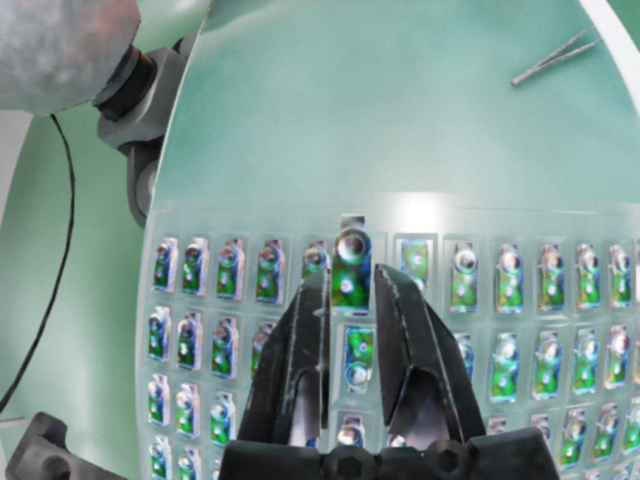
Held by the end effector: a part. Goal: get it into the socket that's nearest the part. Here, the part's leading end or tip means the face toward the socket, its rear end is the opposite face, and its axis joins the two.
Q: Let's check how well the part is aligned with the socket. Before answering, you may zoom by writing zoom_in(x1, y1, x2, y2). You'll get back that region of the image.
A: zoom_in(250, 160, 430, 340)
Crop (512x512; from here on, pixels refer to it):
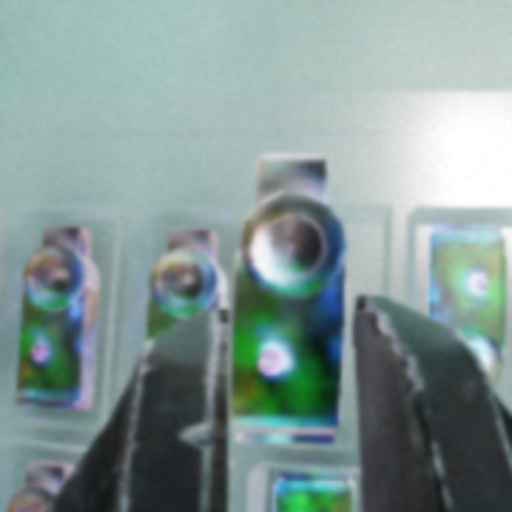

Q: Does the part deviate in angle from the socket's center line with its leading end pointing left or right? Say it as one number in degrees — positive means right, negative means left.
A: -10.9

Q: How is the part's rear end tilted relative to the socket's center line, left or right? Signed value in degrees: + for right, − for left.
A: 10.9

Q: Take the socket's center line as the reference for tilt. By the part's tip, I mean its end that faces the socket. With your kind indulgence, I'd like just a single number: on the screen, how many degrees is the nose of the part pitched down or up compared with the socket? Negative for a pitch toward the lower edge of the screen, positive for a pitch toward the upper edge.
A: +18.3°
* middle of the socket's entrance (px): x=323, y=325
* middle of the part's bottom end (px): x=287, y=291
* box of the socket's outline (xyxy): [250, 203, 392, 453]
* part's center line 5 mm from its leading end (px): x=289, y=299
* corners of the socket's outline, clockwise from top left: x=265, y=203, x=392, y=205, x=382, y=453, x=250, y=446
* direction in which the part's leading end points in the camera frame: [0.04, -0.11, 0.99]

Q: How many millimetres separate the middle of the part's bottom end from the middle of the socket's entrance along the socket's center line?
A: Unclear from nearly end-on: roughly 33 to 49 mm. A side view would settle it.
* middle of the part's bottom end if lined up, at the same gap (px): x=288, y=292
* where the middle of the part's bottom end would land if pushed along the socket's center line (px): x=321, y=324
